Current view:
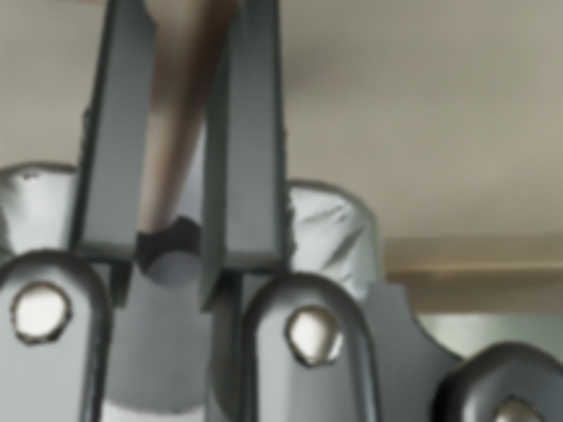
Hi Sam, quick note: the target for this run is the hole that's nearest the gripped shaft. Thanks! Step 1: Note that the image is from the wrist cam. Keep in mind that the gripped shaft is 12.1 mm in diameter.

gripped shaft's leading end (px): [149, 206]
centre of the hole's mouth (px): [171, 249]
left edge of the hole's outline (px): [134, 256]
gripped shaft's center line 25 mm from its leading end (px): [159, 155]
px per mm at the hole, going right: 4.7
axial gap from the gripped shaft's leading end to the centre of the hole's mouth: 10.7 mm
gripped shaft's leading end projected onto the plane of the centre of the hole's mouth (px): [154, 230]
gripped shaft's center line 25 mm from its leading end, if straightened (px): [136, 137]
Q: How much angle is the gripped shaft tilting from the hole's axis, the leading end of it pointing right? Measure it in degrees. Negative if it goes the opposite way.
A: -8
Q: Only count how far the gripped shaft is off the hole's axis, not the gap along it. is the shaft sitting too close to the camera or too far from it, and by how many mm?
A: too far from the camera, 4.9 mm
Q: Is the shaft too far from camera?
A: Yes
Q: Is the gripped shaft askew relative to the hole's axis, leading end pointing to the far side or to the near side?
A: far side
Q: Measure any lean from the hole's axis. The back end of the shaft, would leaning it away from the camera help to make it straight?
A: Yes
